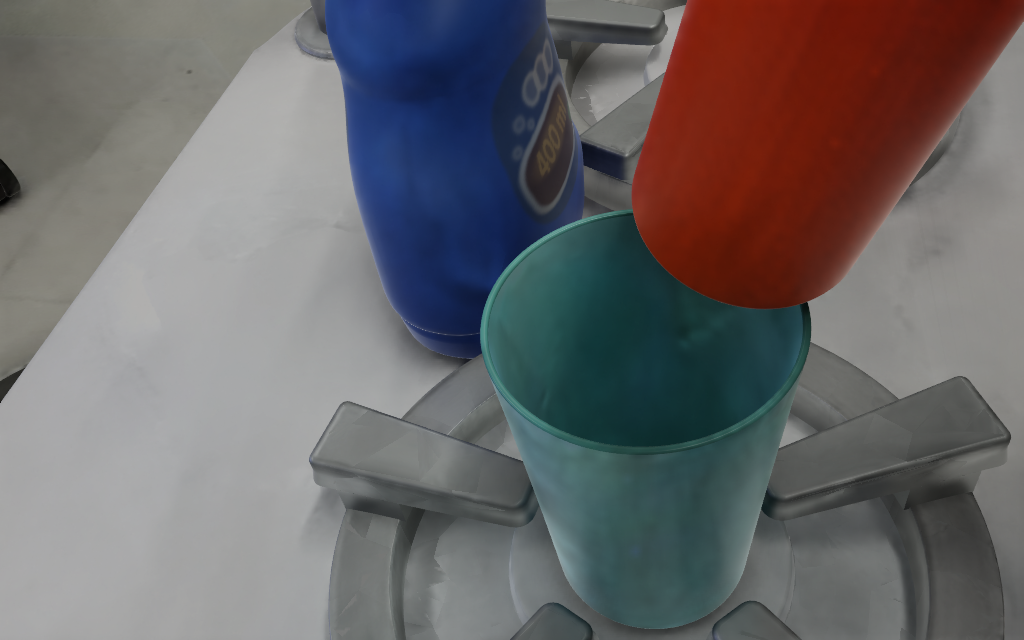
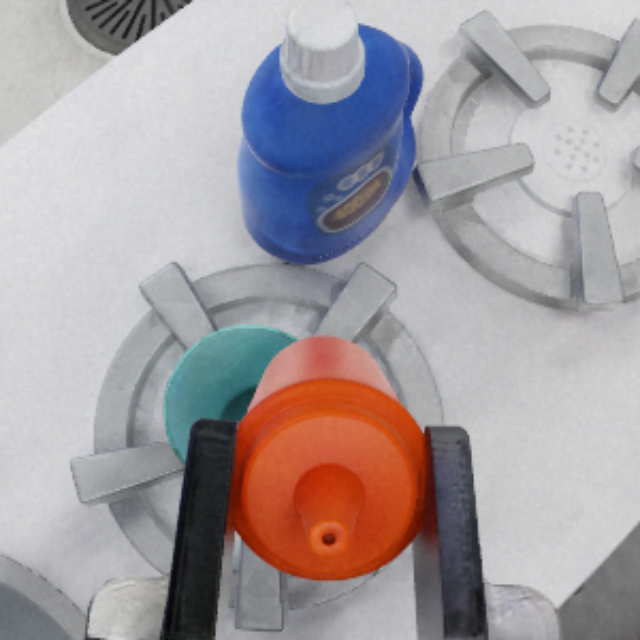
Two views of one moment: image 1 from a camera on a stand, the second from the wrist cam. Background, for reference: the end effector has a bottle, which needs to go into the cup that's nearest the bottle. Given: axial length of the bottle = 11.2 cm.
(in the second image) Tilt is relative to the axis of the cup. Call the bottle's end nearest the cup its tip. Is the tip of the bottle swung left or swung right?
It's swung left.
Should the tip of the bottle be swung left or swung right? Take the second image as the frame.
It should be swung right.
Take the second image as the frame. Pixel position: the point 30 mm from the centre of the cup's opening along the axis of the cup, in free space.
(234,390)
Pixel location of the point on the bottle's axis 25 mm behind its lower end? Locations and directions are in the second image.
(324,416)
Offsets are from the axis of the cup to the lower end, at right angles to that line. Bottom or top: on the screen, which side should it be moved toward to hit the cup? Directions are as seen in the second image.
bottom
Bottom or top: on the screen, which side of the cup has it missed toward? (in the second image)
top
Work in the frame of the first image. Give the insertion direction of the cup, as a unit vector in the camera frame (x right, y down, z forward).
[0.13, 0.66, 0.74]
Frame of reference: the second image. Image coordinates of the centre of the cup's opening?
(248,407)
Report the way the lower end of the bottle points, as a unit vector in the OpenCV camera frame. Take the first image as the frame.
[-0.07, 0.47, 0.88]
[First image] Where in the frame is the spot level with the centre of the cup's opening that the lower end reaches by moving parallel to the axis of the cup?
(743,247)
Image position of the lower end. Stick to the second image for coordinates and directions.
(323,399)
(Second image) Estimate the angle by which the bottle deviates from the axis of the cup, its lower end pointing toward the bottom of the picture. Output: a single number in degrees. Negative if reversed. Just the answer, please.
-18
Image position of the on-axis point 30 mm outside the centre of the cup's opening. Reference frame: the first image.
(633,159)
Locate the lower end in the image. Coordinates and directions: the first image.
(745,210)
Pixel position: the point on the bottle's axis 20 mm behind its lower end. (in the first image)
(786,125)
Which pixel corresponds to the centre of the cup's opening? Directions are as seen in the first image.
(641,317)
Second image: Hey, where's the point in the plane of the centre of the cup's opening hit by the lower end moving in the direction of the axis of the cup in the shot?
(323,403)
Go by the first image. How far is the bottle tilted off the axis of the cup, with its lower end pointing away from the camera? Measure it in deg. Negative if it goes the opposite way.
13
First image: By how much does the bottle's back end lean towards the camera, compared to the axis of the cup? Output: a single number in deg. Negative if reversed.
13
